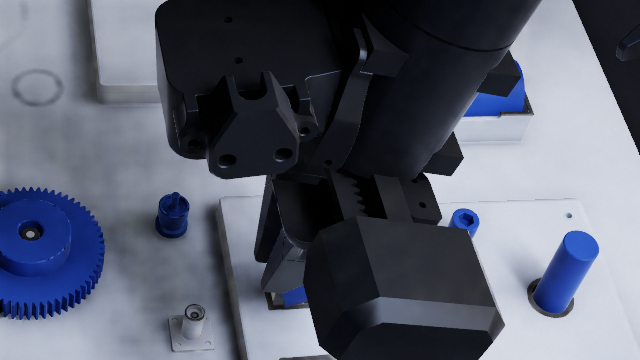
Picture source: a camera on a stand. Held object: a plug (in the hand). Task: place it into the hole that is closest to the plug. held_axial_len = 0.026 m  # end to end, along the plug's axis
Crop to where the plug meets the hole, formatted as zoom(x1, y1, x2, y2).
zoom(240, 250, 340, 350)
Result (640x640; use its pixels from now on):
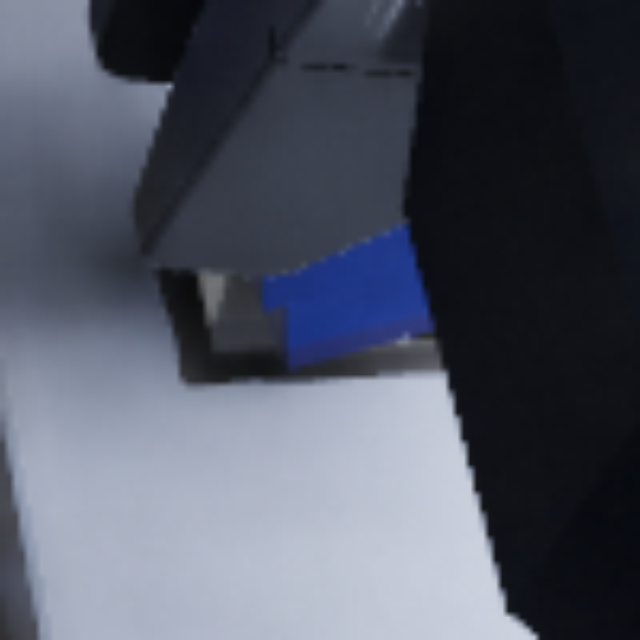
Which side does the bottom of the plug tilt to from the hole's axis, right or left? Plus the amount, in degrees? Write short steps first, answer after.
Bottom at (386, 291)
10 mm back along its center line: (386, 203)
If it were straight, that would be at (412, 206)
The difference has a component of 25.7 px left
At about 15.2 px/mm, that's 25.7 / 15.2 = 1.7 mm
Its back end leans asin(1.7 / 10) = 10° that way, so its bottom points right
Answer: right, 10°
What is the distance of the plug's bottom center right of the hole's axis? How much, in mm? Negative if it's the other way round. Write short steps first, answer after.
Bottom at (386, 291), hole at (335, 281)
Gap along the axis ≈ 2.9 mm
Pushed straight in, it lands at (378, 316)
Its miss has a component of 51.3 px right
Scale that way ≈ 14.92 px/mm
Offset = 51.3 / 14.92 = 3.4 mm
Answer: +3.4
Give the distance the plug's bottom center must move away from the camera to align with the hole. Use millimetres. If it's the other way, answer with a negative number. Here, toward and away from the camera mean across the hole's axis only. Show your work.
Bottom at (386, 291), hole at (335, 281)
Gap along the axis ≈ 2.9 mm
Pushed straight in, it lands at (378, 316)
Its miss has a component of 20.8 px closer to the camera
Scale that way ≈ 12.18 px/mm
Offset = 20.8 / 12.18 = 1.7 mm
Answer: +1.7
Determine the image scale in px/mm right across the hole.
14.9
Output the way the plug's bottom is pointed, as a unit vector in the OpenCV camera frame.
[-0.01, 0.65, 0.76]
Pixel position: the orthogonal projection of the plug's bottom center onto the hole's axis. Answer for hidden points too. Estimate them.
(343, 257)
